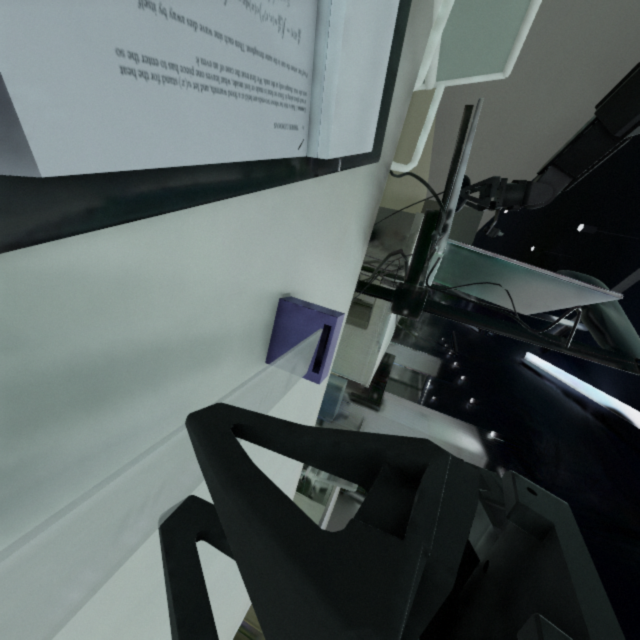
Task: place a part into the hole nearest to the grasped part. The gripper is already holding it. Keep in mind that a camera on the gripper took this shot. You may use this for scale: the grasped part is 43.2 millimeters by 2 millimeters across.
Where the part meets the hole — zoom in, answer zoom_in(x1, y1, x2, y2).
zoom_in(210, 280, 360, 430)
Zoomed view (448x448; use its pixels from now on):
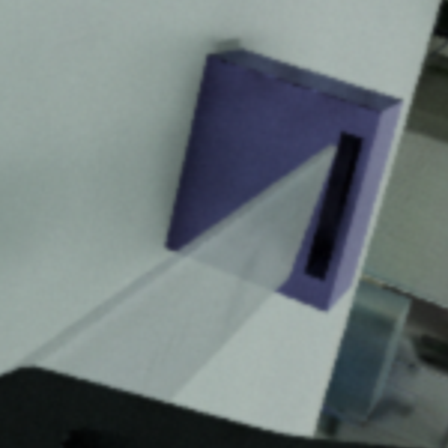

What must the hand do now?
Tilt the part's rear end 3° left, pivoting on its leading end. Twist it 6° counterclockwise, as seen from its rear end. Shift the part 3 mm down in the image. Then push it straight in.
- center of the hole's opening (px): [333, 207]
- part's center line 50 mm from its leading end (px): [245, 269]
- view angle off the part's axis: 24°
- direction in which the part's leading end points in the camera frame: [0.28, -0.17, 0.95]
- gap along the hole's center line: 17 mm
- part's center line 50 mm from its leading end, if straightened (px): [236, 264]
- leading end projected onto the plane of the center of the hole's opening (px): [328, 198]
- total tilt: 3°
